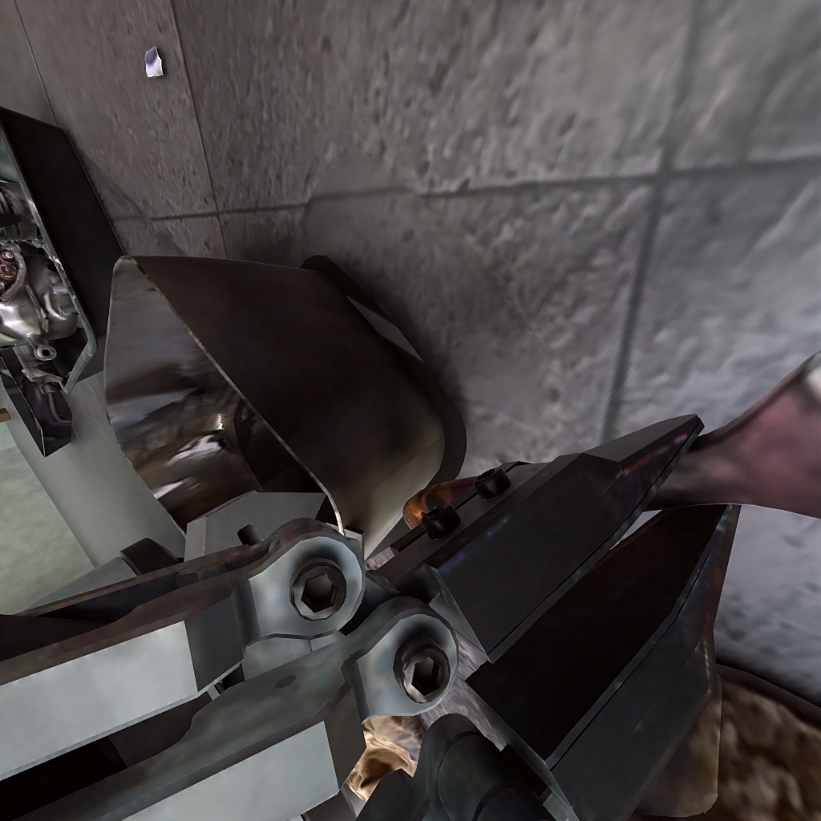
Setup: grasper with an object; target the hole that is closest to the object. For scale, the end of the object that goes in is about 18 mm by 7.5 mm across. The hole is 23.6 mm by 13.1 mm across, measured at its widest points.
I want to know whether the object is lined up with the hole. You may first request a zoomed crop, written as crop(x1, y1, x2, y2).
crop(190, 390, 470, 670)
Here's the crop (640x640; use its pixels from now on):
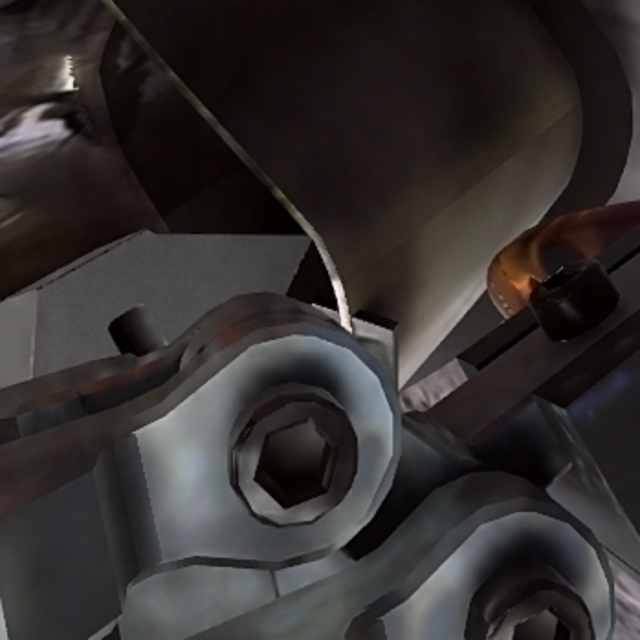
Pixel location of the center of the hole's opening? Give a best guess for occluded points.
(143, 346)
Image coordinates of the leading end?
(505, 289)
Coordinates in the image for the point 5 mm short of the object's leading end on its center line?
(522, 286)
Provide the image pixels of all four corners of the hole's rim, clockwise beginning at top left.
(104, 324), (144, 300), (181, 367), (142, 394)
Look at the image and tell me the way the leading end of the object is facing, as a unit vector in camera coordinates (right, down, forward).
[-0.54, 0.30, 0.78]
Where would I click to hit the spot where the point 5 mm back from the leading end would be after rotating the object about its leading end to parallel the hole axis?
(525, 286)
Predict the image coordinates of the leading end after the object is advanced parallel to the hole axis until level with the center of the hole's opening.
(133, 348)
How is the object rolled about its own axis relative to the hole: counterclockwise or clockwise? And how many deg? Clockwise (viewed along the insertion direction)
1.1° counterclockwise
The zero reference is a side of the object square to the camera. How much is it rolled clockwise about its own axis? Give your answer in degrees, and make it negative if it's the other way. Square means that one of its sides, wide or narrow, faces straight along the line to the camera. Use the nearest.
-26.3
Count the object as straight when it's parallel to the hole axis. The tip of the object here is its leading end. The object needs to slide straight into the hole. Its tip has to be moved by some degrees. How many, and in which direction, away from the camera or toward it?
7.1 degrees, toward the camera.
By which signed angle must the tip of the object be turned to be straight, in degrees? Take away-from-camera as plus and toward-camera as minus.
-7.1°
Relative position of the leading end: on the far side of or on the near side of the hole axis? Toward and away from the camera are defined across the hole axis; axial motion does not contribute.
Near side
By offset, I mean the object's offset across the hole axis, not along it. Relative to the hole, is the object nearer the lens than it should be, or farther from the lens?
Nearer
